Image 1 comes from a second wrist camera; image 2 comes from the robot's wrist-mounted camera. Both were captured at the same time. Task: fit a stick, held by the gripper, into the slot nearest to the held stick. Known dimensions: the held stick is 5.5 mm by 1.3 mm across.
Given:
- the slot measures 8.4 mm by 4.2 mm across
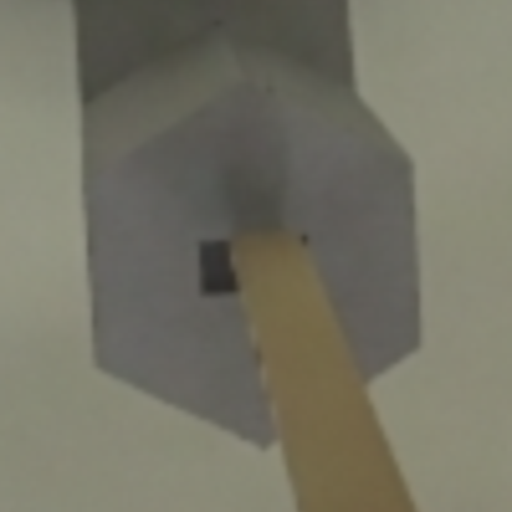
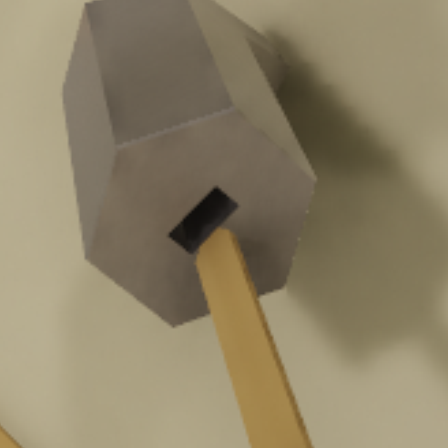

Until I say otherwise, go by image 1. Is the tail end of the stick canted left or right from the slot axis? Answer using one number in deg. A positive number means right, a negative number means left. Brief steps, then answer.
Leading end at [264, 241]
50 mm back along its center line: [303, 356]
If it were straight, that would be at [308, 354]
The difference has a component of 5.1 px left
At about 15.94 px/mm, that's 5.1 / 15.94 = 0.3 mm
Its tail end leans asin(0.3 / 50) = 0° that way
So: 0
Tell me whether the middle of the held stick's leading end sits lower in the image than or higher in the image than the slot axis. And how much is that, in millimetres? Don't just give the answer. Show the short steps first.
Leading end at [264, 241], slot at [254, 265]
Gap along the axis ≈ 1.4 mm
Pushed straight in, it lands at [263, 238]
Its miss has a component of 26.6 px up in the image
Scale that way ≈ 12.8 px/mm
Offset = 26.6 / 12.8 = 2.1 mm
So: 2.1 mm higher
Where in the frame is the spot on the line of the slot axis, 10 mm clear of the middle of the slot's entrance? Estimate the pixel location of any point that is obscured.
[261, 285]
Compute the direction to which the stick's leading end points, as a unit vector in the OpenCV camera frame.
[-0.11, -0.21, 0.97]
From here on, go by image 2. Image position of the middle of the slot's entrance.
[203, 220]
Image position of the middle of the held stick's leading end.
[212, 240]
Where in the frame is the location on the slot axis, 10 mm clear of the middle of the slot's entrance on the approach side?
[216, 260]
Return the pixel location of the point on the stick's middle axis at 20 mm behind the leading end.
[241, 327]
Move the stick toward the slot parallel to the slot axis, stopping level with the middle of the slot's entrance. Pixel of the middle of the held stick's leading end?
[210, 234]
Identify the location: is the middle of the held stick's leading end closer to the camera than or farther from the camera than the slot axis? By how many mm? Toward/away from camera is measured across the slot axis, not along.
2.2 mm farther
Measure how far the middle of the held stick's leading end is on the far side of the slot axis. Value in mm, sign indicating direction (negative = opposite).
2.2
